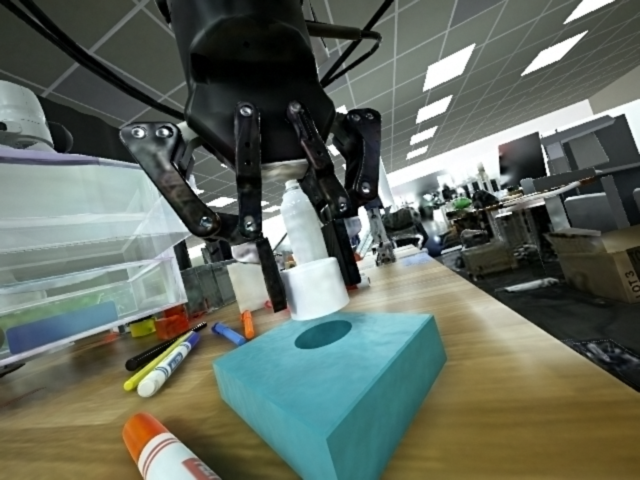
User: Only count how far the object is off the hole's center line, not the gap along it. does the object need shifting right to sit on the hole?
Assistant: no
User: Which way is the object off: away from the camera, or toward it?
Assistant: toward
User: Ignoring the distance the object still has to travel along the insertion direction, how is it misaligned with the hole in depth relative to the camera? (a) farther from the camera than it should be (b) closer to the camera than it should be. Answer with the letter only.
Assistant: b
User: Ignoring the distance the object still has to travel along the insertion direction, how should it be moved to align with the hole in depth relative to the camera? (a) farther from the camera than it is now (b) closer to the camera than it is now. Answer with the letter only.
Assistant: a
